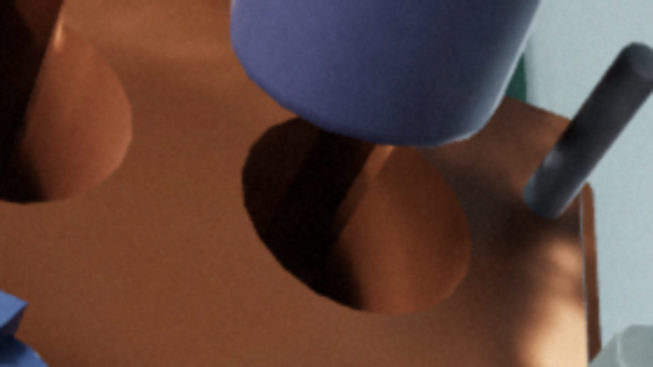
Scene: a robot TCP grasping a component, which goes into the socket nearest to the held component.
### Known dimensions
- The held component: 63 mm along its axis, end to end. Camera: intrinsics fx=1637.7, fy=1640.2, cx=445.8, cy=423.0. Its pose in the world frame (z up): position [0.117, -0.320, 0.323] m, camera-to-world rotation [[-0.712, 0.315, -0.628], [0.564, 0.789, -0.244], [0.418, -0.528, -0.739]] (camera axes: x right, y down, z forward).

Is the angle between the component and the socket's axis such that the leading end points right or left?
Right
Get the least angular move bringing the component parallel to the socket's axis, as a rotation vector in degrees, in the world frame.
[-11, 3, 0]
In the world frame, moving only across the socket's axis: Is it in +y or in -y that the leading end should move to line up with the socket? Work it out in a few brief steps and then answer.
Move right ≈ 7.0 mm, along [-0.54, 0.84, 0.00]
Move away from the camera ≈ 5.3 mm, along [-0.84, -0.54, 0.00]
y: 7.0 × 0.84 + 5.3 × -0.54 = 3.0 mm
=> +y
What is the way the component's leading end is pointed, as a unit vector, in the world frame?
[0.06, 0.19, -0.98]
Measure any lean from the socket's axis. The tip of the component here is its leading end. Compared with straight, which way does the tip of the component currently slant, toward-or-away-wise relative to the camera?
Toward the camera
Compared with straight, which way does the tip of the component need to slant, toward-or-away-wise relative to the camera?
Away from the camera
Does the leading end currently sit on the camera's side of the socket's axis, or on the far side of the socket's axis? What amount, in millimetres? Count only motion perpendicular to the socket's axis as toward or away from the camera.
Camera's side, 5.3 mm
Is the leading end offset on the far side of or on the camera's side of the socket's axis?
Camera's side
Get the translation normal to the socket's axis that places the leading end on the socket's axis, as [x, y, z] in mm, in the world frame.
[-8.2, 3.1, 0.0]
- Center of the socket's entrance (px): (359, 198)
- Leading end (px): (360, 68)
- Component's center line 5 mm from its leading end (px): (375, 28)
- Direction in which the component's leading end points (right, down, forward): [-0.34, 0.69, 0.64]
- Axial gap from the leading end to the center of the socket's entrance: 20.9 mm
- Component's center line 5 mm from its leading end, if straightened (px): (379, 35)
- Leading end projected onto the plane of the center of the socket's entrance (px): (291, 194)
